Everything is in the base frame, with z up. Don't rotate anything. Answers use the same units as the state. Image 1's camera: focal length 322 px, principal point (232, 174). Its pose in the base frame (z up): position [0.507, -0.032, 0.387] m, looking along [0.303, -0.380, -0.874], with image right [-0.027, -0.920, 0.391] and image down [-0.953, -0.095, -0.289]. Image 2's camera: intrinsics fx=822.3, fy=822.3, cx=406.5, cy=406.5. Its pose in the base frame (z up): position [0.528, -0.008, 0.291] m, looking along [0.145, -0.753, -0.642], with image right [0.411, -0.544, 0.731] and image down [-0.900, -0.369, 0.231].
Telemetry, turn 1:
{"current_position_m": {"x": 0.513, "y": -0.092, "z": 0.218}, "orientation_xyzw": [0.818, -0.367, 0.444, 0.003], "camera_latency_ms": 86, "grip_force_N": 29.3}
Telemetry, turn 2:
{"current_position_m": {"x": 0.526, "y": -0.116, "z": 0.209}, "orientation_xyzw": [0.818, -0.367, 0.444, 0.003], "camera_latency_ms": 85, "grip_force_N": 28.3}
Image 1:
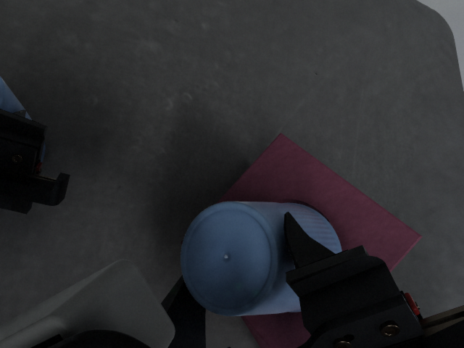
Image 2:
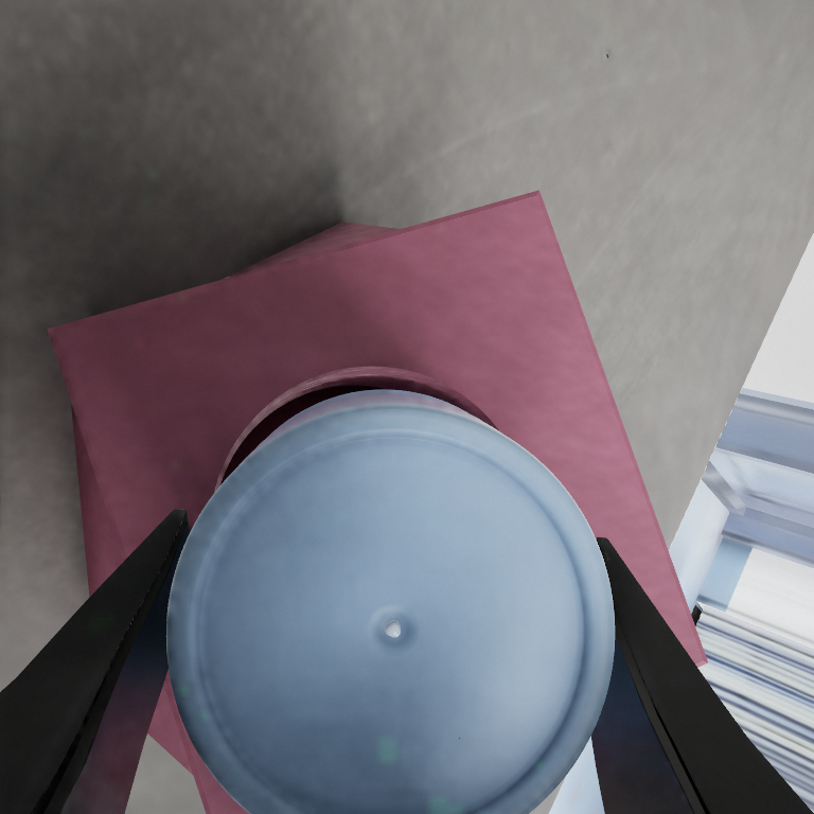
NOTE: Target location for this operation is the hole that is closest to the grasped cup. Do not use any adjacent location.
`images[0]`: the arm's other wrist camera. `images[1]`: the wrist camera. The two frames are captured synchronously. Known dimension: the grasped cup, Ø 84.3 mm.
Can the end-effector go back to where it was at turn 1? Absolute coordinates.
{"x": 0.513, "y": -0.092, "z": 0.218}

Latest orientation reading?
[0.818, -0.367, 0.444, 0.003]

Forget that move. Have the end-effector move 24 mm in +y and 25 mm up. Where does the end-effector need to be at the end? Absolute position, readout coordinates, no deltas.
{"x": 0.526, "y": -0.092, "z": 0.234}
